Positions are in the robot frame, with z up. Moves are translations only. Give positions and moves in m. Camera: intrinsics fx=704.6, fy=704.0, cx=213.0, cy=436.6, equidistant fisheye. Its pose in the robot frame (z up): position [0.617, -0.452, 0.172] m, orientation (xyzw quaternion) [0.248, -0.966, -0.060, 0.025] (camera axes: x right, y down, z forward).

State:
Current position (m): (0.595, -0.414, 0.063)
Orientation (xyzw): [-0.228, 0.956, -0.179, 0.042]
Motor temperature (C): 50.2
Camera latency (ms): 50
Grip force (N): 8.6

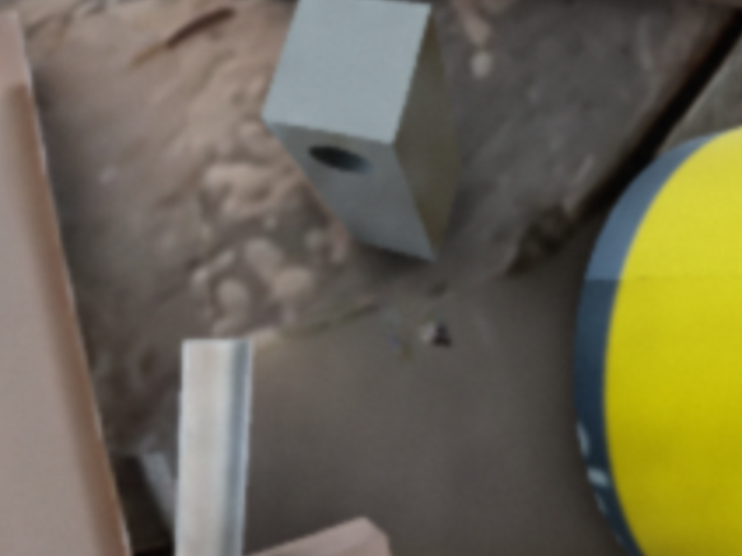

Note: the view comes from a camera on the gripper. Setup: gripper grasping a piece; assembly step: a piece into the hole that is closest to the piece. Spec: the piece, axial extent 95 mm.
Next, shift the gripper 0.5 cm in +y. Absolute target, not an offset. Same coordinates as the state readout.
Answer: (0.595, -0.409, 0.063)
